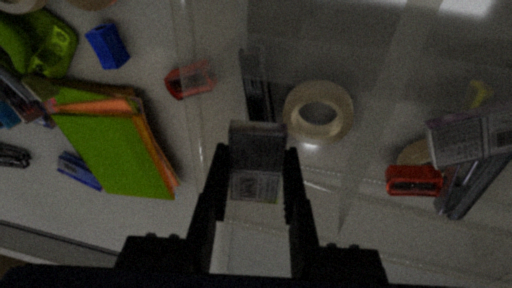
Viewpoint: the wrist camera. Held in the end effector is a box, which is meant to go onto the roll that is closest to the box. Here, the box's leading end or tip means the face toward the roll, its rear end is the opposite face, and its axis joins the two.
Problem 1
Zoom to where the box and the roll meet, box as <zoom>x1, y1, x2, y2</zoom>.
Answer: <zoom>130, 0, 400, 270</zoom>
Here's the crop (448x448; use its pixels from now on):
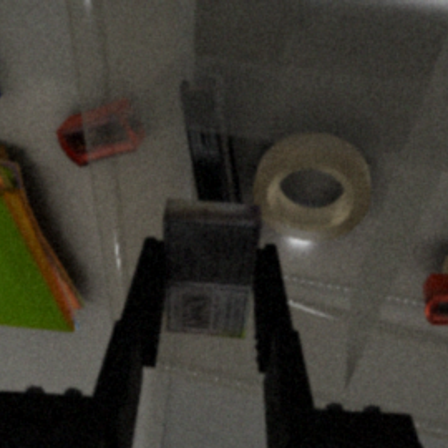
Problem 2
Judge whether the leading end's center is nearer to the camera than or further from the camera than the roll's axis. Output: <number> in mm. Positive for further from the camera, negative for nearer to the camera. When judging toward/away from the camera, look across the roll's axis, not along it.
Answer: -1.8
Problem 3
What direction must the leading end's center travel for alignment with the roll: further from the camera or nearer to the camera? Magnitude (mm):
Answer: Further, 1.8 mm
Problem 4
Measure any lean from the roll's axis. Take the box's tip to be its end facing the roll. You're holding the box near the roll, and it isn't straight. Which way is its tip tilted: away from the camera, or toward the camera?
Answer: away
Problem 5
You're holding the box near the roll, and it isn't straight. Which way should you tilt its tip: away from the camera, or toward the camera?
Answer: toward
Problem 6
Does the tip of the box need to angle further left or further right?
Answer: Further right
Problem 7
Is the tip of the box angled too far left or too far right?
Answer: Too far left
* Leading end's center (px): (209, 263)
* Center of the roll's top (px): (309, 199)
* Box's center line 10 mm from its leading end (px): (207, 284)
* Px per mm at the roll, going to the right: 2.5
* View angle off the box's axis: 43 degrees
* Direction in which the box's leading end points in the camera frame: [0.07, -0.64, 0.77]
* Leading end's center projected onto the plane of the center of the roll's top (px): (235, 180)
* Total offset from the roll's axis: 30.7 mm
